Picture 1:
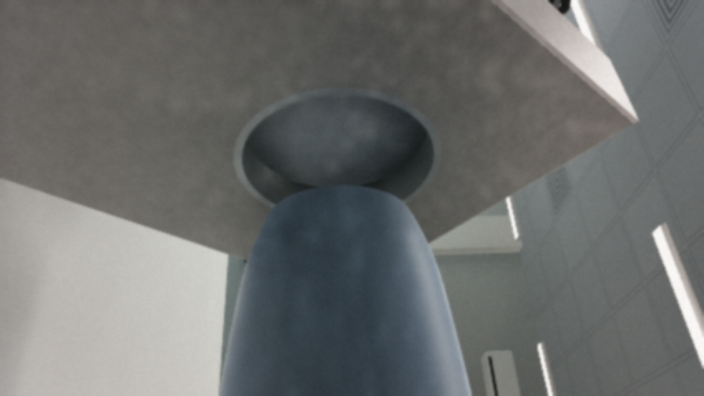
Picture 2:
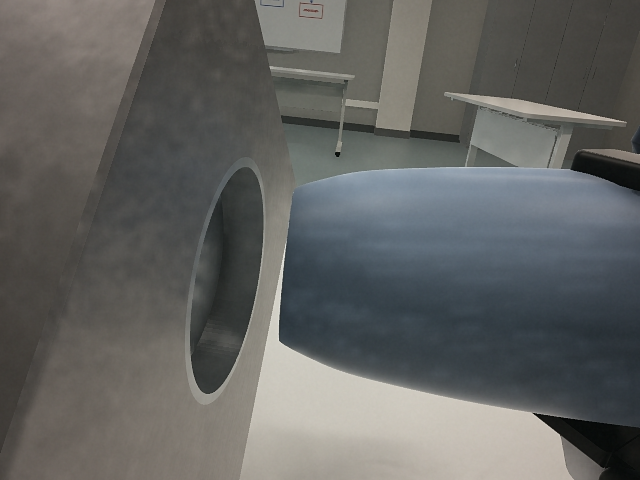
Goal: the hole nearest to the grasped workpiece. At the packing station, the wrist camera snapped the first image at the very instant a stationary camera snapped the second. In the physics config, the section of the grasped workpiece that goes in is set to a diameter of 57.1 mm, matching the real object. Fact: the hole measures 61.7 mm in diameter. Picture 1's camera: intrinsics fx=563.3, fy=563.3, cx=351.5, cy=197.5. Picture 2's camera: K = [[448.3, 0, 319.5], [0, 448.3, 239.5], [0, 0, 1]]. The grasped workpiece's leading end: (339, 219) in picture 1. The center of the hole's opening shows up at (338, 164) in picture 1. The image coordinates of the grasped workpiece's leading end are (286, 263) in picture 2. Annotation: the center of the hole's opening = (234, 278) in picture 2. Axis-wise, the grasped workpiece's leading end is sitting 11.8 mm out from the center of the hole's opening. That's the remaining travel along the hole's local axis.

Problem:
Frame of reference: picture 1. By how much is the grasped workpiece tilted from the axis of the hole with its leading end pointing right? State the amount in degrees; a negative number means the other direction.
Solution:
0
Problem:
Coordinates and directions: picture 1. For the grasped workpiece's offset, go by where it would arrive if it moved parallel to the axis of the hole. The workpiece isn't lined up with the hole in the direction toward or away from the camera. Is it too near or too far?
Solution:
Too far
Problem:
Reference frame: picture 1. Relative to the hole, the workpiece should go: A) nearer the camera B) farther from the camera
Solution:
A
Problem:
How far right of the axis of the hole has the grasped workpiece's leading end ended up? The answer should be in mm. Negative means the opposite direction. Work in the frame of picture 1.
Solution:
-0.4
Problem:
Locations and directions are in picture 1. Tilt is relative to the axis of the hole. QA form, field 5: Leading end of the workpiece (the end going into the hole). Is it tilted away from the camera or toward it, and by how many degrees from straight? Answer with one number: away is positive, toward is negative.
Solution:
-7°
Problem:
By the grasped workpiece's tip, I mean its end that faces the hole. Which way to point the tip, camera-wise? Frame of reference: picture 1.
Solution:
Away from the camera.
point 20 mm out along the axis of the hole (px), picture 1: (340, 215)
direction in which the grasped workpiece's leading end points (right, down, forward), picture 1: [-0.04, -0.88, 0.48]
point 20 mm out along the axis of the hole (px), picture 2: (305, 289)
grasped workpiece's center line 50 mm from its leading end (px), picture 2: (448, 279)
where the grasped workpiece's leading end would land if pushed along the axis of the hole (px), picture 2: (249, 258)
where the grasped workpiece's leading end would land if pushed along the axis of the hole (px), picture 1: (338, 190)
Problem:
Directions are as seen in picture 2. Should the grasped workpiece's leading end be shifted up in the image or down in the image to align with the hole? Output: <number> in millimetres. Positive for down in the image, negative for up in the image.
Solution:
6.4
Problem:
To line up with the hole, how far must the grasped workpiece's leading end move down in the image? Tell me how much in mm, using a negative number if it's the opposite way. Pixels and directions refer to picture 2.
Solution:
6.4
